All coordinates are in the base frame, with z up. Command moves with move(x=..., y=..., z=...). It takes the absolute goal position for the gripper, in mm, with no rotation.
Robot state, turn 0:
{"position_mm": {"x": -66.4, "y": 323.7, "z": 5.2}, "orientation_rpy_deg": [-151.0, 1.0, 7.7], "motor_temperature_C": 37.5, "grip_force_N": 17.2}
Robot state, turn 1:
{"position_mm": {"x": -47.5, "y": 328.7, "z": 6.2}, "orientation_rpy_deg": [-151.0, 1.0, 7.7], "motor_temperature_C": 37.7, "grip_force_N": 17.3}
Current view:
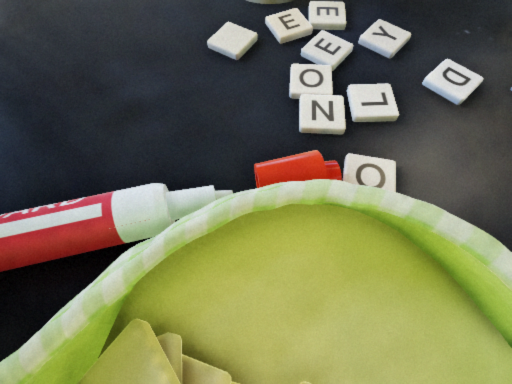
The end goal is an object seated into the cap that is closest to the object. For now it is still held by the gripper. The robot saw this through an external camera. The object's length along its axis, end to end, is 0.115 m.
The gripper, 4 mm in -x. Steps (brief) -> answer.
Now at {"x": -47.5, "y": 328.7, "z": 6.2}
Move by {"x": -4.0, "y": 0.0, "z": 0.0}
x: -47.5 - 4.0 = -51.5
y: 328.7 + 0.0 = 328.7
z: 6.2 + 0.0 = 6.2
Answer: move(x=-51.5, y=328.7, z=6.2)
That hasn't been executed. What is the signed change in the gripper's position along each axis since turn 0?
{"x": 18.9, "y": 5.0, "z": 1.0}
